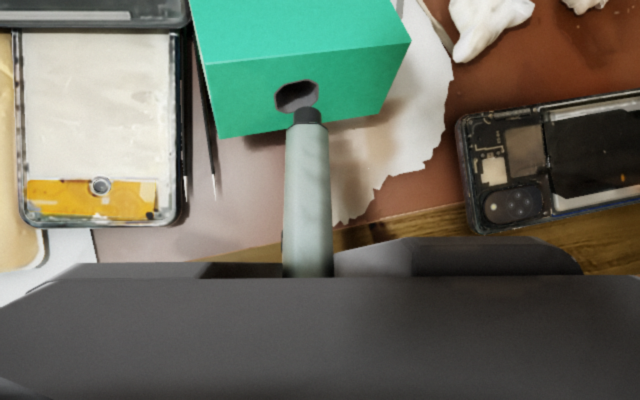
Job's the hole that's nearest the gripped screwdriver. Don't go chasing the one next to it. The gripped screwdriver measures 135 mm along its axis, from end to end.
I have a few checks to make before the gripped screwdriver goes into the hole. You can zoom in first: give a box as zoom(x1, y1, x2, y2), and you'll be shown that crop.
zoom(220, 20, 460, 260)
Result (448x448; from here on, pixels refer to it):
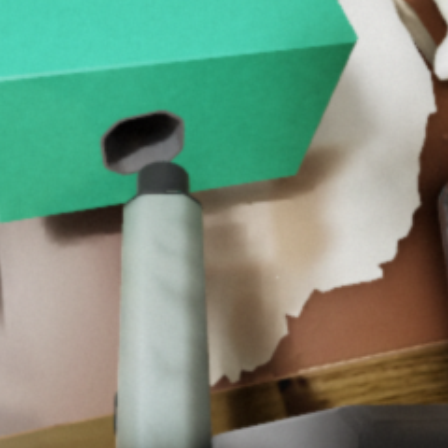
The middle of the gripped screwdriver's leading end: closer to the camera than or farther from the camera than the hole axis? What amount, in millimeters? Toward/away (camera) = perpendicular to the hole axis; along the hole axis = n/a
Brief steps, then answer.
Leading end at (162, 176), hole at (143, 144)
Gap along the axis ≈ 11.8 mm
Pushed straight in, it lands at (148, 135)
Its miss has a component of 6.1 px closer to the camera
Scale that way ≈ 2.84 px/mm
Offset = 6.1 / 2.84 = 2.1 mm
Answer: 2.1 mm closer
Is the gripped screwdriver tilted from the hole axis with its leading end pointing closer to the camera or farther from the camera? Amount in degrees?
9° farther
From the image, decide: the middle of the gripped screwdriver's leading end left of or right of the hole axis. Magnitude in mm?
1.8 mm right
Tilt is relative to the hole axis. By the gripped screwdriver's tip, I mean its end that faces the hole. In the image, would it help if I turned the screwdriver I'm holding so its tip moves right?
No
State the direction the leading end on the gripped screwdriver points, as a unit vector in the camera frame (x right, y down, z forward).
[-0.02, -0.87, 0.49]
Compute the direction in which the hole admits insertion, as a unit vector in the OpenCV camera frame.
[-0.29, -0.88, 0.37]
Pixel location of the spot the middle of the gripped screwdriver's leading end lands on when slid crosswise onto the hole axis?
(157, 184)
